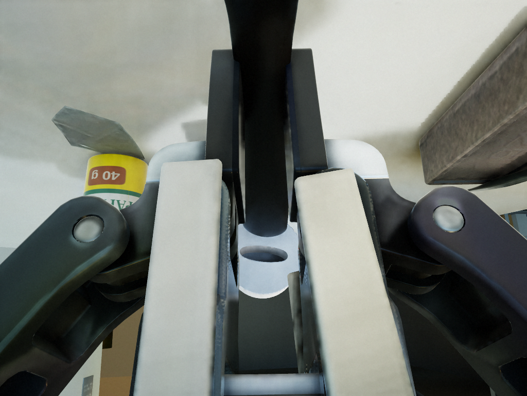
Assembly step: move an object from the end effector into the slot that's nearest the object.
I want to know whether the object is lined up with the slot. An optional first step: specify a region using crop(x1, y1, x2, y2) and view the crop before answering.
crop(180, 170, 340, 330)
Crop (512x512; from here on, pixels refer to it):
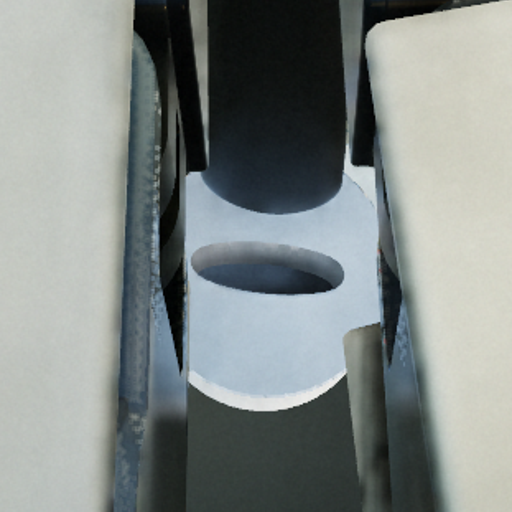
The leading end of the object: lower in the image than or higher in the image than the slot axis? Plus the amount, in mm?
Higher, 6 mm
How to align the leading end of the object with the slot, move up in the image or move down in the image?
Down
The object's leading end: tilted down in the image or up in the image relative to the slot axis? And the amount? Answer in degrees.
Down, 11°
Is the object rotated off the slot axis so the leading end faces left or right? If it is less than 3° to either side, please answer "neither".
neither
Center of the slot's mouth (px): (267, 268)
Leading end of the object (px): (270, 207)
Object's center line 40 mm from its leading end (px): (272, 68)
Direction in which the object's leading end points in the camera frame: [-0.01, 0.47, 0.88]
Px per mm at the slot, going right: 6.7
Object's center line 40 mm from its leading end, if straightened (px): (279, 133)
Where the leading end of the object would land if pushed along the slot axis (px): (267, 225)
